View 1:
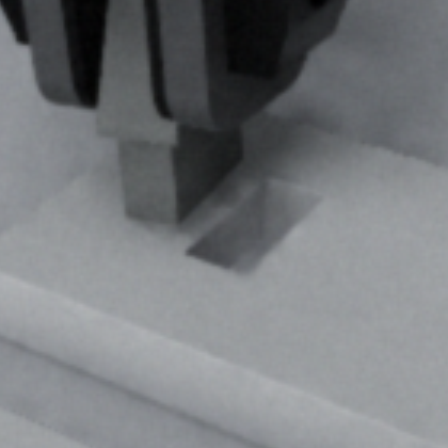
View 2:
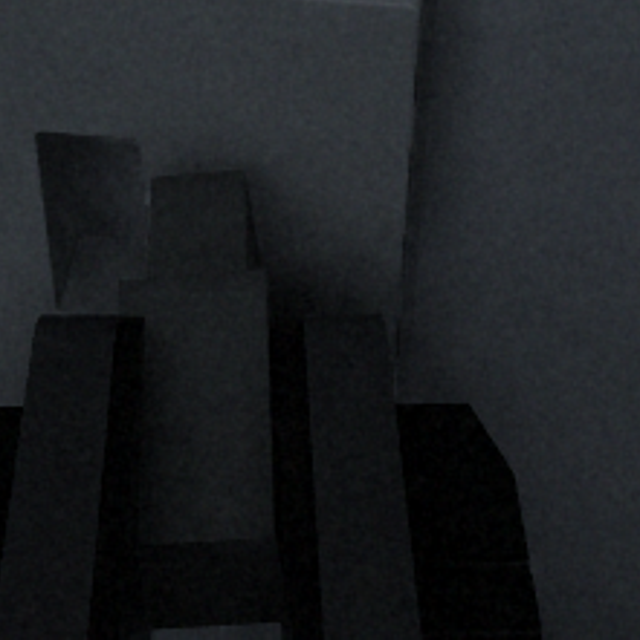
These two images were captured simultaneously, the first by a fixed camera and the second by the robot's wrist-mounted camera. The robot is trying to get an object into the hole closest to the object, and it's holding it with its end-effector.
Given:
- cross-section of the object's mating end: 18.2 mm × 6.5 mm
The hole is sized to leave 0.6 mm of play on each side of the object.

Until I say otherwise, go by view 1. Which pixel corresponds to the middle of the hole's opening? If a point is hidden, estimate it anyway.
(257, 222)
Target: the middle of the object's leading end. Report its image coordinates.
(186, 187)
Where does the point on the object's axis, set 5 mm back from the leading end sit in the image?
(183, 147)
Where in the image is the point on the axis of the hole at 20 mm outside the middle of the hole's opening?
(269, 59)
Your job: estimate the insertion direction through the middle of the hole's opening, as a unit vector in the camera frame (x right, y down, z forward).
[-0.03, 0.80, 0.60]
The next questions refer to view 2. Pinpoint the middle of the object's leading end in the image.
(215, 259)
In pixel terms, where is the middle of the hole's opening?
(96, 232)
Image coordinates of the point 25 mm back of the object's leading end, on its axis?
(211, 577)
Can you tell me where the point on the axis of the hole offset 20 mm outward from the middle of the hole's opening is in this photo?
(30, 458)
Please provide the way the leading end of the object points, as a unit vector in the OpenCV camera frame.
[0.01, -0.62, 0.79]
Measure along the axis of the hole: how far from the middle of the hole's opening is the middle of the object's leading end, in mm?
1.6 mm
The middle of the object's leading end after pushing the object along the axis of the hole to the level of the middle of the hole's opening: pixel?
(218, 243)
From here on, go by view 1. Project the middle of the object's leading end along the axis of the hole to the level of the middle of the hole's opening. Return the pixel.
(186, 199)
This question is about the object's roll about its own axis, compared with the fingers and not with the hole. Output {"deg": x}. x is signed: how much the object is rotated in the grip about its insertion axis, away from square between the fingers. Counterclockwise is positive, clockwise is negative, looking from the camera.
{"deg": 6}
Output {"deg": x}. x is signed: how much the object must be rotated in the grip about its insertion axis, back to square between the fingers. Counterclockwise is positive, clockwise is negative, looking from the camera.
{"deg": -6}
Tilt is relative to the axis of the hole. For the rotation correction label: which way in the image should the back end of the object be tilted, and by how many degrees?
Right, 6°
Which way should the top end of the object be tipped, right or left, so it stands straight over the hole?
It should be tipped right.
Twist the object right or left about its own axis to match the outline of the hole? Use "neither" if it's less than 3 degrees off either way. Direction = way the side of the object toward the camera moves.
Left
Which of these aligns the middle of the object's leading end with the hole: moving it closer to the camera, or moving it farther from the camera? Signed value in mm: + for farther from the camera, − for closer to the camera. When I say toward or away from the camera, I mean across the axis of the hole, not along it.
-4.2
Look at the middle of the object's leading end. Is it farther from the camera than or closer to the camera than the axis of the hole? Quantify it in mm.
Farther, 4.2 mm
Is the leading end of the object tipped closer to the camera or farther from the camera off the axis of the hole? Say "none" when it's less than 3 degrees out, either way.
Closer
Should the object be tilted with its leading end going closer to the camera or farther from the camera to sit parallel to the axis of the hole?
Farther
